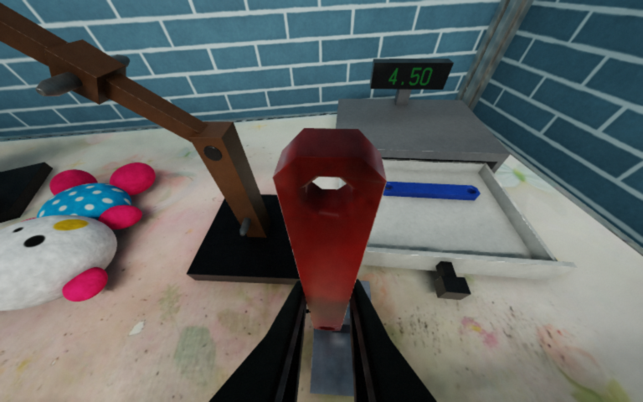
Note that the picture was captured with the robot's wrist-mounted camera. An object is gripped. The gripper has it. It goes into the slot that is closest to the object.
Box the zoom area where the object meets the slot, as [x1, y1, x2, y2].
[290, 270, 390, 370]
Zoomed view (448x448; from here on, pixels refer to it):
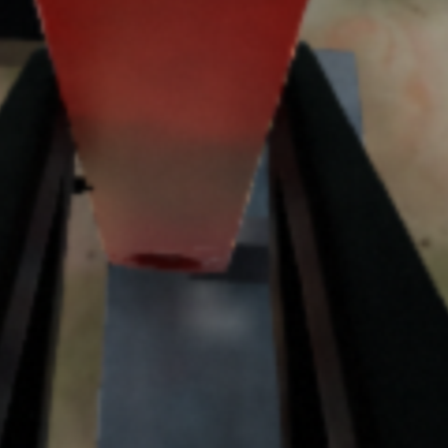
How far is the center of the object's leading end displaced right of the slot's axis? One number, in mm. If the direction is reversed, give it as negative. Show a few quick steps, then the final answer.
Lower end at (167, 241), slot at (248, 249)
Gap along the axis ≈ 1.8 mm
Pushed straight in, it lands at (167, 242)
Its miss has a component of 81.2 px left
Scale that way ≈ 5.74 px/mm
Offset = 81.2 / 5.74 = 14.1 mm
=> -14.1
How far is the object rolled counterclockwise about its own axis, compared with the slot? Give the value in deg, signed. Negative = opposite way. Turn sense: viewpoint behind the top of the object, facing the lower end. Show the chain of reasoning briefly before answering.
Across its lower end, its midline runs from (129, 238) to (204, 244)
Matched to the slot, that would run from (129, 238) to (204, 243)
So it's rolled about 1° clockwise
=> -1
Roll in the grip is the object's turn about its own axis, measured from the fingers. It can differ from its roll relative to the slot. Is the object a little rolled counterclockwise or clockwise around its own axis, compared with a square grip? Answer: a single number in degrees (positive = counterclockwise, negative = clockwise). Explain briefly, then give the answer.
Across its lower end, its midline runs from (129, 238) to (204, 244)
Square in the fingers, that would run from (129, 239) to (204, 242)
So it's rolled about 1° clockwise
=> -1
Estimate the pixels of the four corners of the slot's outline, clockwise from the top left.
(189, 213), (307, 219), (311, 286), (188, 279)
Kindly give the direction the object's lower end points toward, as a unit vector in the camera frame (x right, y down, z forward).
[0.02, 0.67, 0.75]
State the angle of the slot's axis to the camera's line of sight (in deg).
10 degrees
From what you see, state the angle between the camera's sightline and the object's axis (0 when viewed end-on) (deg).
10 degrees
